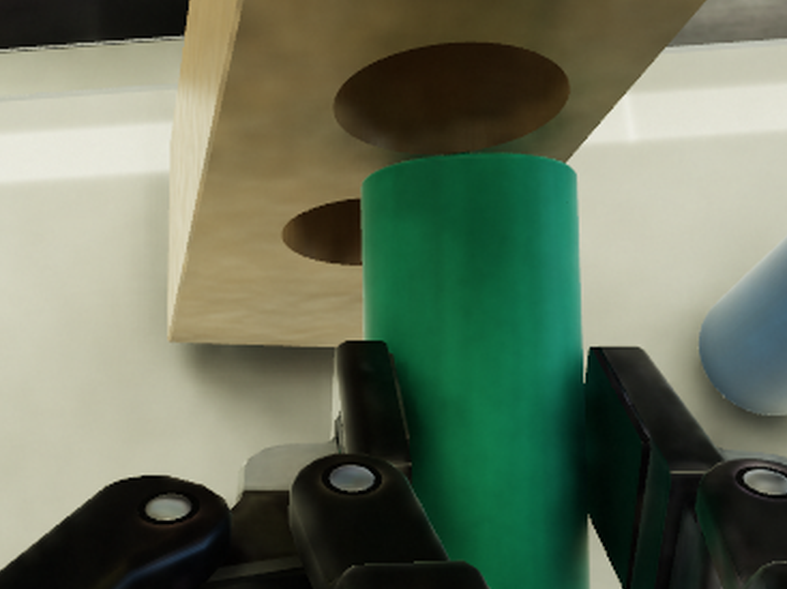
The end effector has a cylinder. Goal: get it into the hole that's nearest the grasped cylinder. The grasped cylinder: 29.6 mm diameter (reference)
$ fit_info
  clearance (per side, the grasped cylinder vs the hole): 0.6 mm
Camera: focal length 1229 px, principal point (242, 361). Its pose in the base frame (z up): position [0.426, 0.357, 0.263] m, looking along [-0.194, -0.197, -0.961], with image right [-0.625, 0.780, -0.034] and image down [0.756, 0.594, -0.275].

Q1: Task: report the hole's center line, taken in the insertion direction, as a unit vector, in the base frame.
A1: [-0.78, -0.63, 0.00]
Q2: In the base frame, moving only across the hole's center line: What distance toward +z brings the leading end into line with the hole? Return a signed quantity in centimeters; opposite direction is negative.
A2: 1.1
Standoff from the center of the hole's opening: 0.6 cm
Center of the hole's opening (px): (449, 103)
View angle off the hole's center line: 63°
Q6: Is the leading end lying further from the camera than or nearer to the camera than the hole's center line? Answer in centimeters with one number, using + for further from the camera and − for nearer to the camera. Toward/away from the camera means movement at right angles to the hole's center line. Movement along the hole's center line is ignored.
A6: 1.2
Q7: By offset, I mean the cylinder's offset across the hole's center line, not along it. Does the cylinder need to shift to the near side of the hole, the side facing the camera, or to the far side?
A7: near
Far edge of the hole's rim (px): (453, 153)
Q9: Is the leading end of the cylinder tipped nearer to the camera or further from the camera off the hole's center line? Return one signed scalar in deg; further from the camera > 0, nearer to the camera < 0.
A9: -11
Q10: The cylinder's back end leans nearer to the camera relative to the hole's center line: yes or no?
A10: No
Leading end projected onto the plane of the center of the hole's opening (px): (465, 140)
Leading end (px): (467, 178)
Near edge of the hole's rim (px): (445, 43)
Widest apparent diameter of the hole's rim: 238 px
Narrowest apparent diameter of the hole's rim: 110 px
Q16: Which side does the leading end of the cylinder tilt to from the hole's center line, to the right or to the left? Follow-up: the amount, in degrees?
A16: Right, 2°
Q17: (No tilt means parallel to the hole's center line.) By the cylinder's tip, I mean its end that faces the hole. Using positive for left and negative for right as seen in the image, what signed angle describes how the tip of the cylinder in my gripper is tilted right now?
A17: -2°
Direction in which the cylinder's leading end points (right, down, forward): [-0.01, -1.00, 0.09]
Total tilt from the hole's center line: 11°
